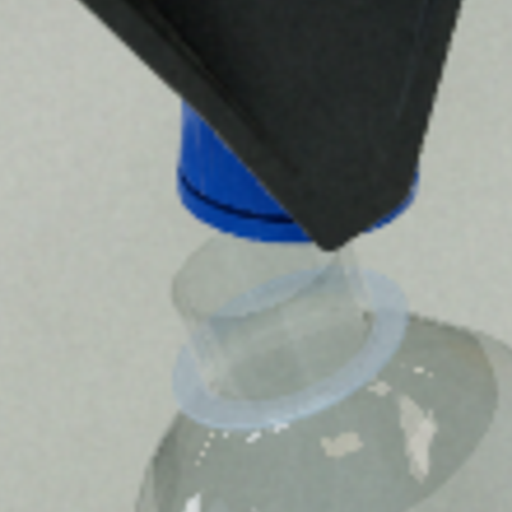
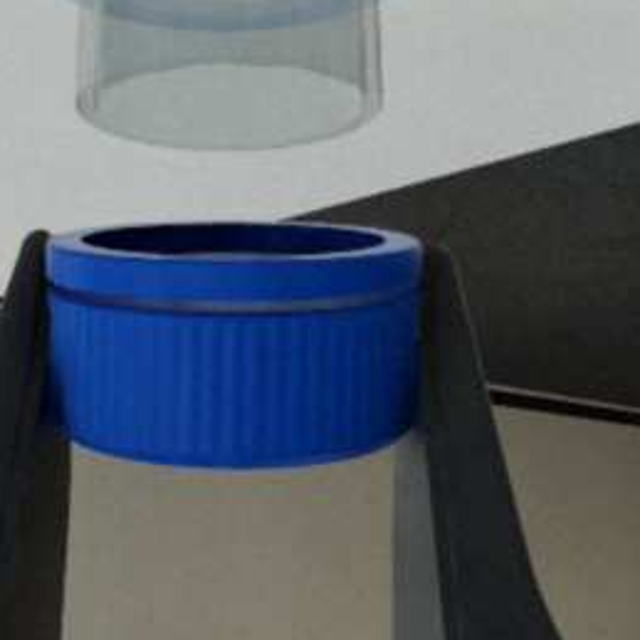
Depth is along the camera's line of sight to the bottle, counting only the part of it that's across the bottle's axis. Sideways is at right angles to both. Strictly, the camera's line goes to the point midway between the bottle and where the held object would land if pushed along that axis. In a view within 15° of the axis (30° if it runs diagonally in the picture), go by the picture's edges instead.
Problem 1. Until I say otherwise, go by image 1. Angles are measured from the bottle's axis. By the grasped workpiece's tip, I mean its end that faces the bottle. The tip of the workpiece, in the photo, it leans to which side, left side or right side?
left

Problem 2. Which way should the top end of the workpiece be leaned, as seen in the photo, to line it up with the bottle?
Left

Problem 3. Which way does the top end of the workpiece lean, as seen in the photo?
Right

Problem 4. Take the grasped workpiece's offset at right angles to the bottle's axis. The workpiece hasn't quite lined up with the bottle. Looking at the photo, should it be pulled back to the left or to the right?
It should be pulled back to the left.

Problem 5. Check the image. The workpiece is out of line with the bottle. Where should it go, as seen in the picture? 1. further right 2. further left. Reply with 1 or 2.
2
